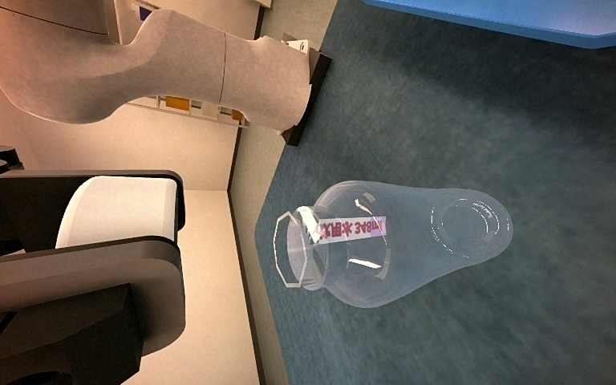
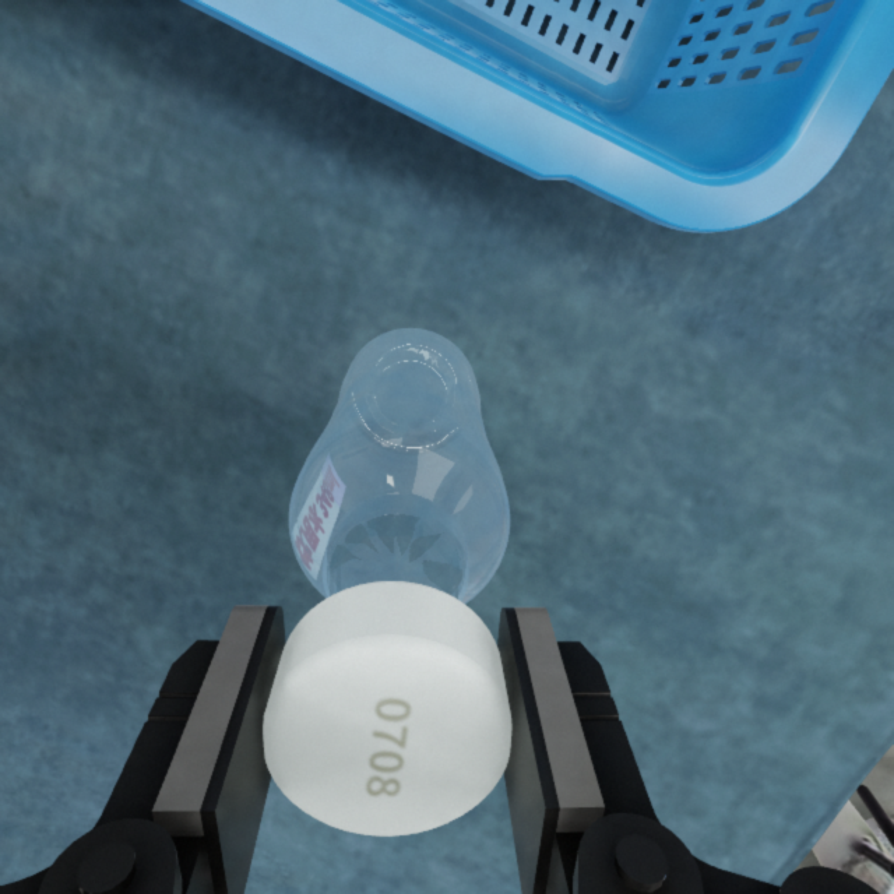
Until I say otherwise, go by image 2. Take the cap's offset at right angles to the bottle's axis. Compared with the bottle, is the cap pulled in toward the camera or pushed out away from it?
Pulled in
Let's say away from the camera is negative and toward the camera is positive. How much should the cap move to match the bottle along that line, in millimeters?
-8.8 mm
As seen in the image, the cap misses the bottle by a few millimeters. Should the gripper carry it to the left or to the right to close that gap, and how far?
To the left, 0.7 mm
